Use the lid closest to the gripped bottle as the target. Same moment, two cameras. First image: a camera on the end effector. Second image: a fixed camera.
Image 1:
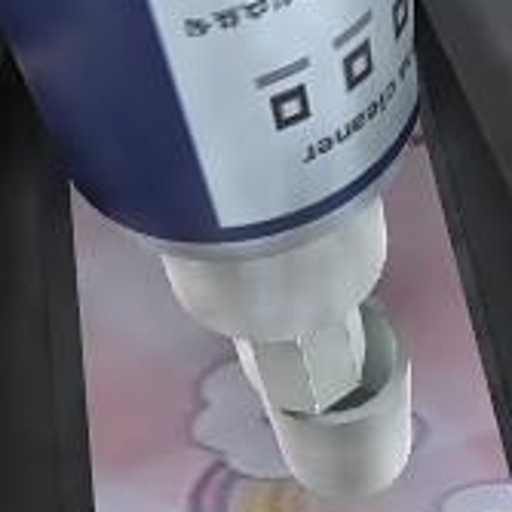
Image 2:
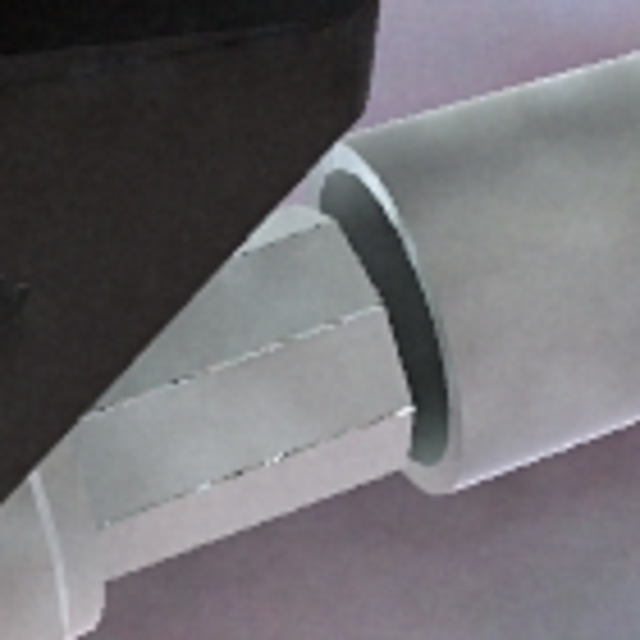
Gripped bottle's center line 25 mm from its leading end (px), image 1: (269,224)
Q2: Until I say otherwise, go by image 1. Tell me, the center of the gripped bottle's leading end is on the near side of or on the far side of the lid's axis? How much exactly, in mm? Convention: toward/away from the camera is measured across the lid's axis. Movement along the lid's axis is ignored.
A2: 2.0 mm to the near side
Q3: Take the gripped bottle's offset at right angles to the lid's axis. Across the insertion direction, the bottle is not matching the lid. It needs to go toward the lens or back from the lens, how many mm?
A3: Back from the lens, 2.0 mm.
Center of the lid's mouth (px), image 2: (383,317)
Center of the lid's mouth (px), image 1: (329,352)
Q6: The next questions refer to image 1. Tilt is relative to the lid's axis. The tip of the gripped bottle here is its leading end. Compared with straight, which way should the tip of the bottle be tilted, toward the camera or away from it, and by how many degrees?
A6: Away from the camera, 2°
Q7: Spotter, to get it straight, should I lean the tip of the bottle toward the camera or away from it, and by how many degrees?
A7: Away from the camera, 2°
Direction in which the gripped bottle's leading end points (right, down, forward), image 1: [0.19, 0.65, 0.73]
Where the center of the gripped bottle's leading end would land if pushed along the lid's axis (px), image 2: (405,317)
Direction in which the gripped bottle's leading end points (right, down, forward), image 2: [0.91, -0.33, 0.26]
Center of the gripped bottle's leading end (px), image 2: (352,334)
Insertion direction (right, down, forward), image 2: [0.92, -0.30, 0.27]
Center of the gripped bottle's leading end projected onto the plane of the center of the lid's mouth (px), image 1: (308,372)
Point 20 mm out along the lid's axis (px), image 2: (10,441)
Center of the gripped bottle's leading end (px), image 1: (305,359)
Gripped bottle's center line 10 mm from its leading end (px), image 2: (167,403)
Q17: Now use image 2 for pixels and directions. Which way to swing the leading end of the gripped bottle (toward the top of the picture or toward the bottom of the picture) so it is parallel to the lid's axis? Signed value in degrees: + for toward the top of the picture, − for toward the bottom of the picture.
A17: -2
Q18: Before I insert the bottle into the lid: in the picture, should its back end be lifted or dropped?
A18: Lifted
